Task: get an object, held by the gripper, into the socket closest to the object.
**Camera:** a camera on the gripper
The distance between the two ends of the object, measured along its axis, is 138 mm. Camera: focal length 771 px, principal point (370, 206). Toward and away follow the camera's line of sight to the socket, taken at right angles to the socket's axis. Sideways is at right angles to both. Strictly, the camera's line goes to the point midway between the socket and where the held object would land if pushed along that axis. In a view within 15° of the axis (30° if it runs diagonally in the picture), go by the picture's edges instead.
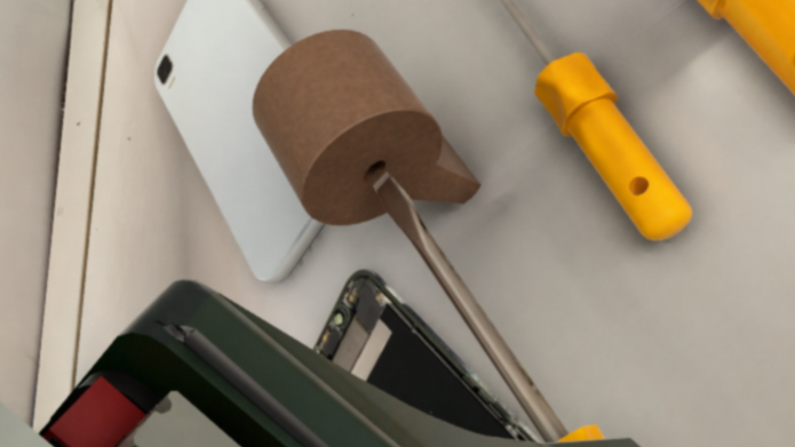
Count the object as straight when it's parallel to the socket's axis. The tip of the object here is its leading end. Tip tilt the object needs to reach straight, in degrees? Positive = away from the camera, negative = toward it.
+3°
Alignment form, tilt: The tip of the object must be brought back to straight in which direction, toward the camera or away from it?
The tip must be brought back 3° away from the camera.
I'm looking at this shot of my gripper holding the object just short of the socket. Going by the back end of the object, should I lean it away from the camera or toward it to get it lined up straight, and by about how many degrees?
Toward the camera, 3°
